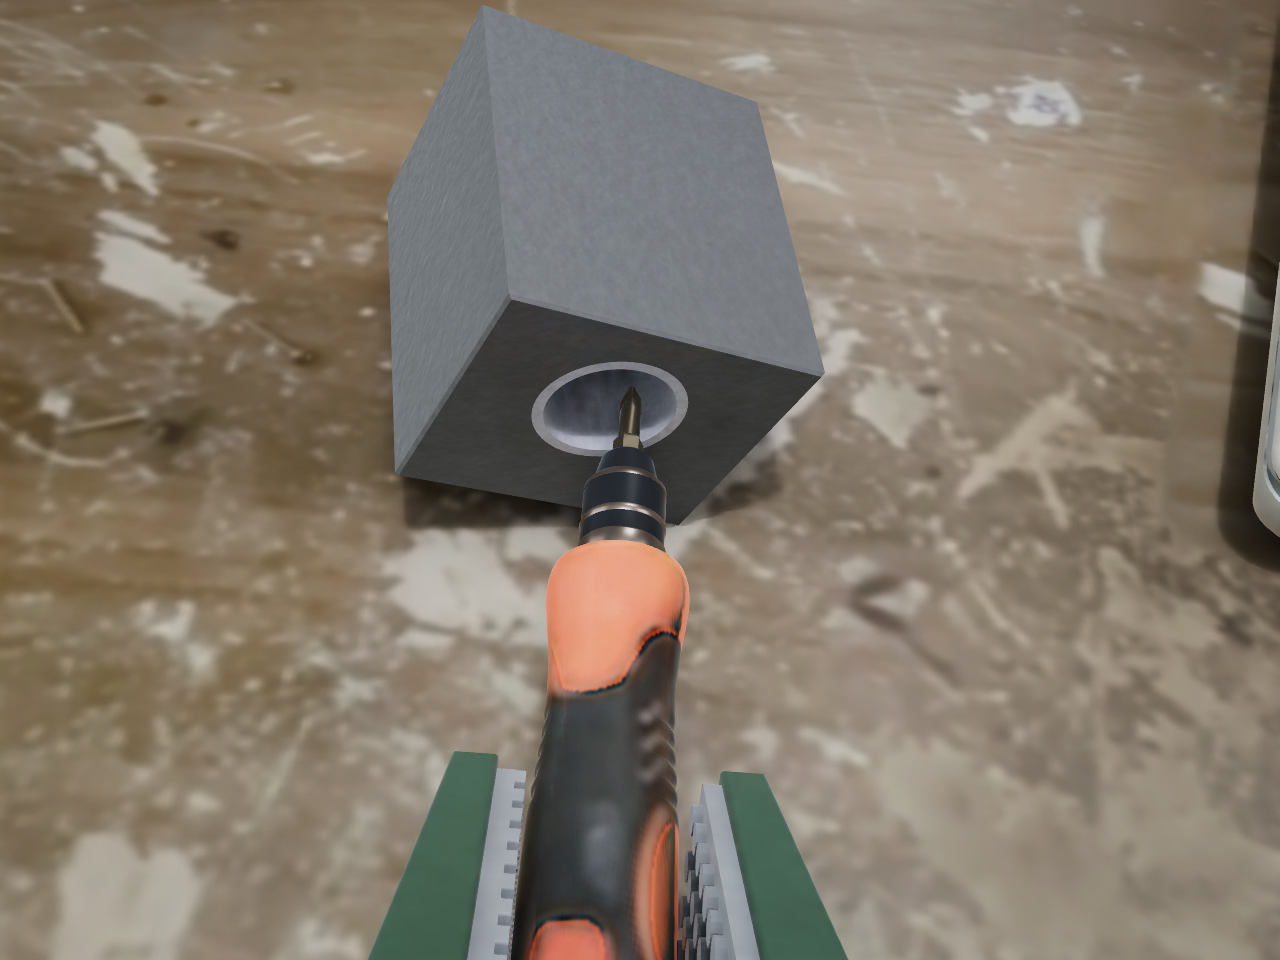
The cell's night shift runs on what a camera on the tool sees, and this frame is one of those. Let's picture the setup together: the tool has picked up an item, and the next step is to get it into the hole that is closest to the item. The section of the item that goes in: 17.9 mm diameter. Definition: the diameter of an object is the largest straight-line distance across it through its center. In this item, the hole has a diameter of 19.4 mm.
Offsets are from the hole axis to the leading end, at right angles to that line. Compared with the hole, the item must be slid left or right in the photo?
Left
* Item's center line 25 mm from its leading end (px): [622, 534]
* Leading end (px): [632, 388]
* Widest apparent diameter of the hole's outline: 135 px
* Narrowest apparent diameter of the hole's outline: 79 px
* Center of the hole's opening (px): [610, 411]
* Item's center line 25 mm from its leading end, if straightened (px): [655, 539]
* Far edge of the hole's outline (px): [616, 448]
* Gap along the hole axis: 0.4 mm
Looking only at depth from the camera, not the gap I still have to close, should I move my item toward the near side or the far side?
Toward the far side.
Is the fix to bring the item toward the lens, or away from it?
Away from the lens, 5.3 mm.
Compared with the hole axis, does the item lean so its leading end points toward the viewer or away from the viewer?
Away
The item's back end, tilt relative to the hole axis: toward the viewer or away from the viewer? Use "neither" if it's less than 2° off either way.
Toward
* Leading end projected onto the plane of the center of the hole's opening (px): [631, 385]
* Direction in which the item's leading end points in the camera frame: [0.05, -0.80, 0.60]
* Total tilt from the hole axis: 10°
